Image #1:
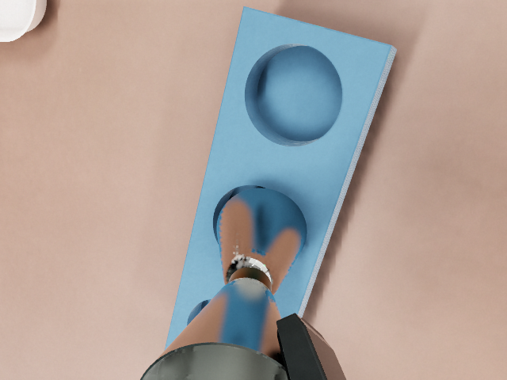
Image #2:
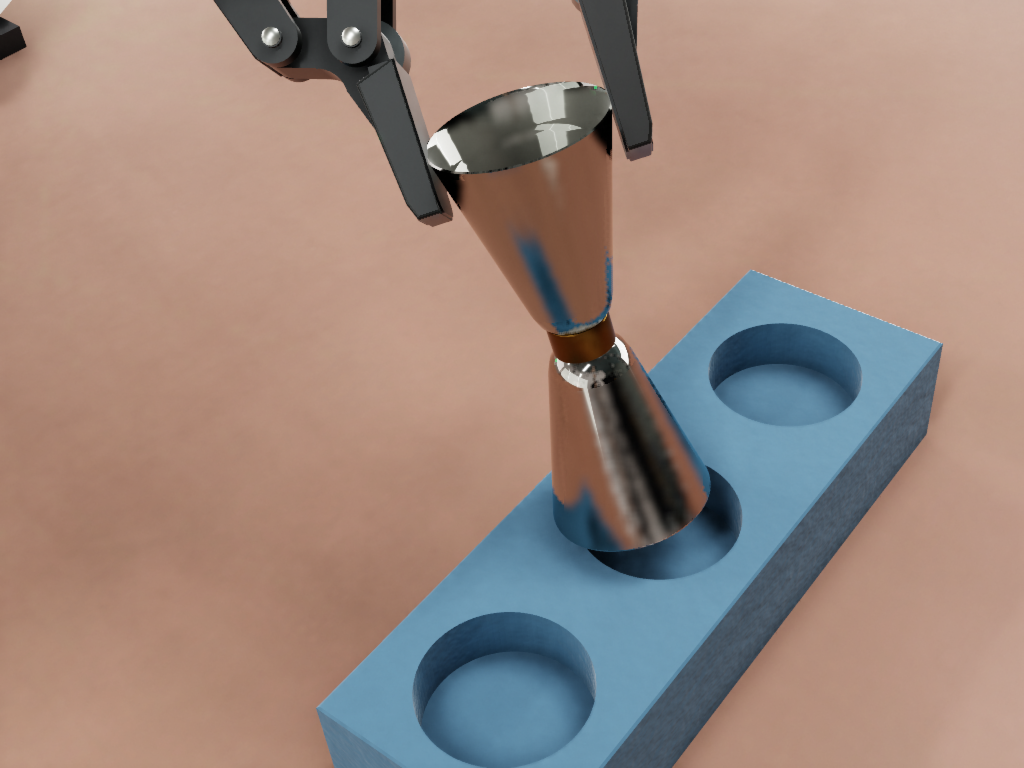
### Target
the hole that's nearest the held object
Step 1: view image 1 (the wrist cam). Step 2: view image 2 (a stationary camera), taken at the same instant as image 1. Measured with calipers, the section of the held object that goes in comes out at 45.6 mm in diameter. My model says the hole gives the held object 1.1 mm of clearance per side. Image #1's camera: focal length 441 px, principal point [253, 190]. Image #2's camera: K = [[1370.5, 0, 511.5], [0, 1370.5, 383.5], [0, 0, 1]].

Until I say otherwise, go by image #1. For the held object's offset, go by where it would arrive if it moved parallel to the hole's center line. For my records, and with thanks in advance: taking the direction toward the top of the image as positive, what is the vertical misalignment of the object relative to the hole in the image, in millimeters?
+3 mm

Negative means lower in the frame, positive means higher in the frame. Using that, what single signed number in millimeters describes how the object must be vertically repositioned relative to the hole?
-3 mm

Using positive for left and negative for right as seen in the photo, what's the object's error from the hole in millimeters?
-7 mm

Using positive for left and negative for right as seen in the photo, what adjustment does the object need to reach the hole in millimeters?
+7 mm

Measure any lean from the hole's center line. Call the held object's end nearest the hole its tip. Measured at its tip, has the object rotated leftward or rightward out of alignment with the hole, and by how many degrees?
Leftward, 15°

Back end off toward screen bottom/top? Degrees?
Toward screen bottom, 4°

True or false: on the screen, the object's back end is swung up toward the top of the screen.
False

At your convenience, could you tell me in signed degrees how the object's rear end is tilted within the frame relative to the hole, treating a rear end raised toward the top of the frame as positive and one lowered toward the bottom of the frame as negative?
-4°
